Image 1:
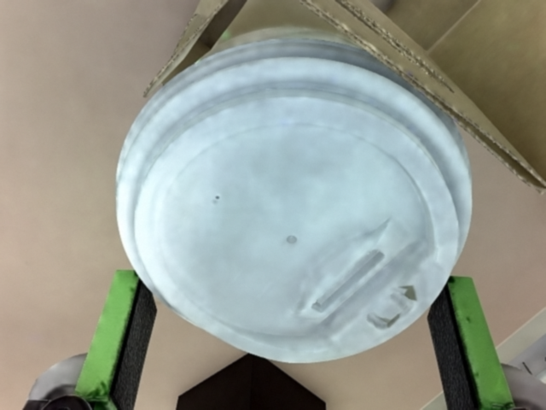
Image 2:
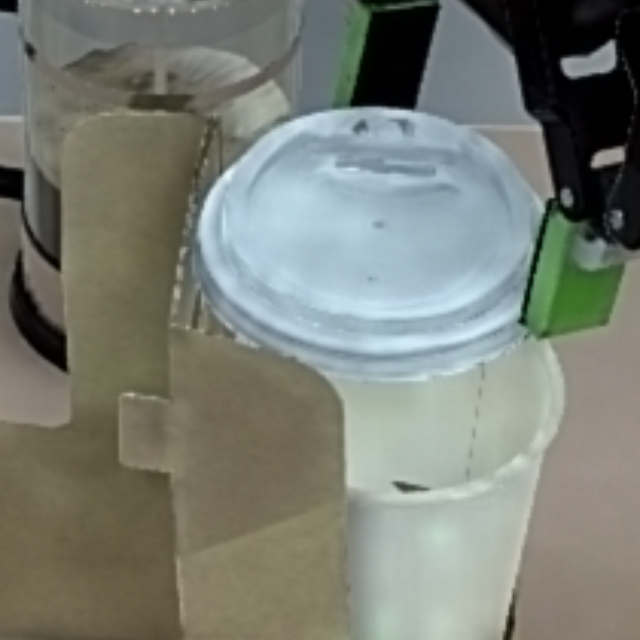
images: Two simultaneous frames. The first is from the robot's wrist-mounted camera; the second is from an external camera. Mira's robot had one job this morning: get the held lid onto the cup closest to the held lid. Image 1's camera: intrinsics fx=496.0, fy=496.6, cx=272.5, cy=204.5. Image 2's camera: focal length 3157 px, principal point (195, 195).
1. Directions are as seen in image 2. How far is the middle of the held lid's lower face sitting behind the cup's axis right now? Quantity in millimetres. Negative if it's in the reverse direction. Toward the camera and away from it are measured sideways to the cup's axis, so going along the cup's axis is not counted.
-4

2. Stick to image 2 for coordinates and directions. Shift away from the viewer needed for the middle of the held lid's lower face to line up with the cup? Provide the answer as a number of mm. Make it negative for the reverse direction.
4

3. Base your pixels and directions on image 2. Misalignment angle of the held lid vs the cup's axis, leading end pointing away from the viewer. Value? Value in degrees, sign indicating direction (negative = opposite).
0
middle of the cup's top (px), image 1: (289, 159)
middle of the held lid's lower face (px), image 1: (291, 215)
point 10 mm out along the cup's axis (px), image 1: (289, 174)
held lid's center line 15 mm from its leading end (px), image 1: (291, 251)
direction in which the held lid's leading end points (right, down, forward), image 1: [0.03, -0.56, 0.83]
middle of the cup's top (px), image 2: (393, 377)
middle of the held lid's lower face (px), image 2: (375, 256)
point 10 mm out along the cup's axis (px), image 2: (394, 349)
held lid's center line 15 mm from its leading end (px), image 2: (379, 210)
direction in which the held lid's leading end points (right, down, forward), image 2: [-0.02, 0.77, 0.64]
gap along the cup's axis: 44 mm
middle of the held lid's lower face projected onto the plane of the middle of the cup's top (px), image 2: (367, 387)
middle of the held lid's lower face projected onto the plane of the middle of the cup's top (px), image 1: (289, 140)

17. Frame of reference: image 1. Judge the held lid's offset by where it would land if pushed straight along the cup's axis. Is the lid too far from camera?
No
